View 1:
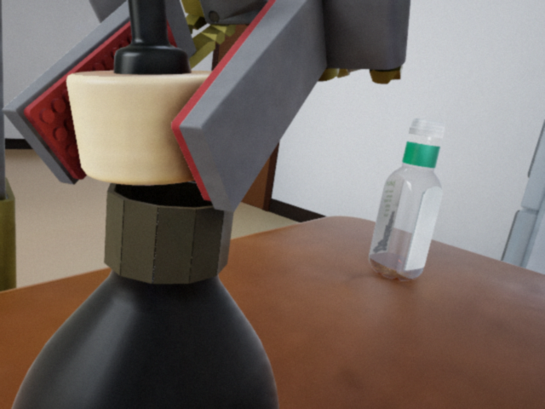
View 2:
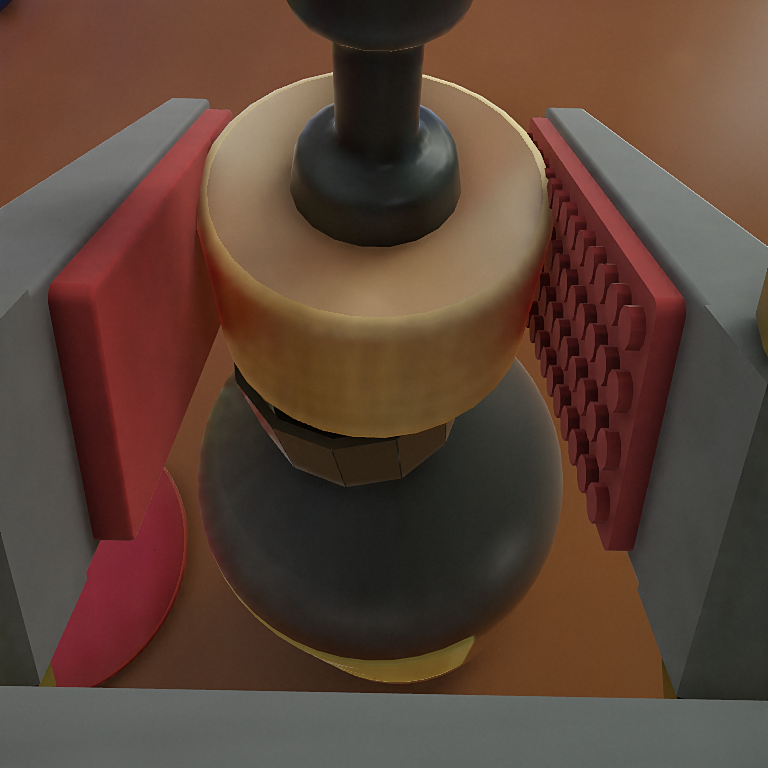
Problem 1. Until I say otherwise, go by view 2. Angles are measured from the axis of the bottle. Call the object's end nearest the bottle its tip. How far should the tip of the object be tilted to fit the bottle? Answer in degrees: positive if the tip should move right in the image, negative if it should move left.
+6°
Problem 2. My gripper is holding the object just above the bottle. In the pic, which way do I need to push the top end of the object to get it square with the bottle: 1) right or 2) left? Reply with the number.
2
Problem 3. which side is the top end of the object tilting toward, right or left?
right
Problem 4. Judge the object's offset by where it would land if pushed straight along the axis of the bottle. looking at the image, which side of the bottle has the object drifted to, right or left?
right
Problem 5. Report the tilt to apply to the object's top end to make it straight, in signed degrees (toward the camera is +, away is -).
+9°
